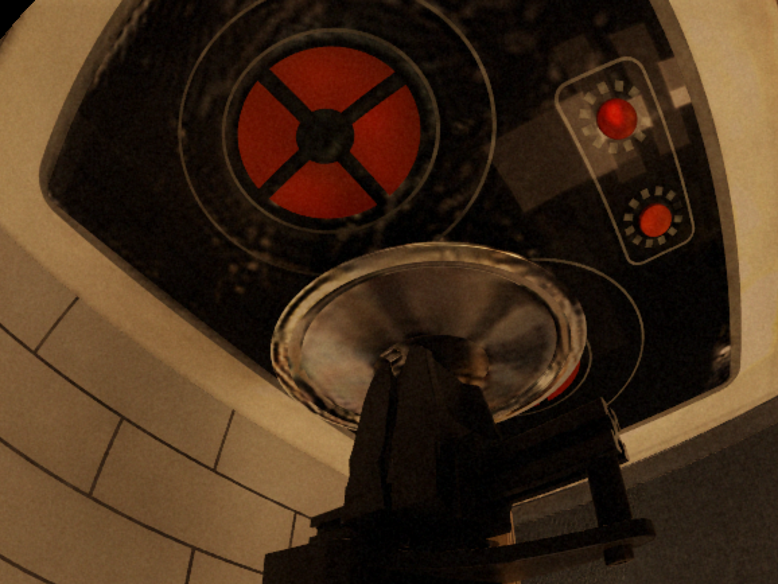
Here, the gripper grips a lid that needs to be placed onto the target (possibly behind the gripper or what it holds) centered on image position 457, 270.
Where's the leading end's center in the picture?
(431, 363)
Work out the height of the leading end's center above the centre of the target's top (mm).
19.9 mm
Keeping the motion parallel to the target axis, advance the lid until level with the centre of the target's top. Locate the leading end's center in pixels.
(430, 323)
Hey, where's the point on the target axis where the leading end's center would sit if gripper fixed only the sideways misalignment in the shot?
(462, 307)
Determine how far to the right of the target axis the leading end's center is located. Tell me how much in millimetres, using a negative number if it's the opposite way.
-10.4
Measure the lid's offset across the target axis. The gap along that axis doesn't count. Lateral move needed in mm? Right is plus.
10.4 mm
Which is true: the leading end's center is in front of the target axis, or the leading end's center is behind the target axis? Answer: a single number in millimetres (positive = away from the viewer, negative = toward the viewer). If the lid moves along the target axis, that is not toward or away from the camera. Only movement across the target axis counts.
21.7
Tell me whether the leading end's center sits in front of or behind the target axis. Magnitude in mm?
Behind, 21.7 mm
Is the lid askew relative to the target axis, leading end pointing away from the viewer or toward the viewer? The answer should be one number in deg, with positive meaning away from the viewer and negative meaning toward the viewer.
-10
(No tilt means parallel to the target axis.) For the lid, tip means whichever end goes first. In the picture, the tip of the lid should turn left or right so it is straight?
right
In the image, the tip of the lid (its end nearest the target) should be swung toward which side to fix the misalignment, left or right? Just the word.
right
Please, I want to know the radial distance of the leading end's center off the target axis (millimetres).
24.0 mm
